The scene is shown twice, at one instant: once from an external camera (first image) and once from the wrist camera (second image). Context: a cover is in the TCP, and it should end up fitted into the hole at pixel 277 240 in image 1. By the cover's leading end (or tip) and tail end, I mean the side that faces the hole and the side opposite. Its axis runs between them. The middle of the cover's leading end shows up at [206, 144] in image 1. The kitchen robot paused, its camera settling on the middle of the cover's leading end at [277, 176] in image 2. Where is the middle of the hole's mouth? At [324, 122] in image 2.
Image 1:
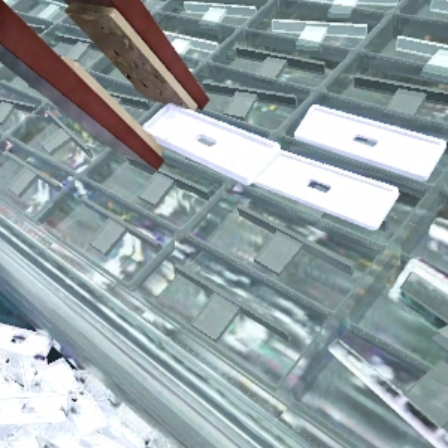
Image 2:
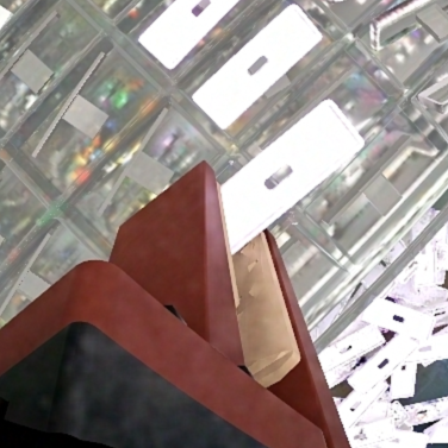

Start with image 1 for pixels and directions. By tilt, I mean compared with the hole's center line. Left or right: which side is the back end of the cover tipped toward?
Left
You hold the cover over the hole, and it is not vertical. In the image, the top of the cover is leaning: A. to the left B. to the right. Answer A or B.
A
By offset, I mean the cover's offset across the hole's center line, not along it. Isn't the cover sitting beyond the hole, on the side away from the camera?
Yes
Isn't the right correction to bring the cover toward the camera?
Yes
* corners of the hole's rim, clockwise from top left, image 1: [233, 184], [382, 249], [334, 311], [187, 232]
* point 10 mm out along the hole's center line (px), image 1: [276, 215]
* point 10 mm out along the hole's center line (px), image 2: [333, 118]
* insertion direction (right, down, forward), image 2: [-0.08, -0.06, 0.99]
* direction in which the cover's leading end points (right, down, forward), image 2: [-0.08, -0.16, 0.98]
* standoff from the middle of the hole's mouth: 24.5 mm
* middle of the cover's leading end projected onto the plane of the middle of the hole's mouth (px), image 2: [266, 173]
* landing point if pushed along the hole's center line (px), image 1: [215, 206]
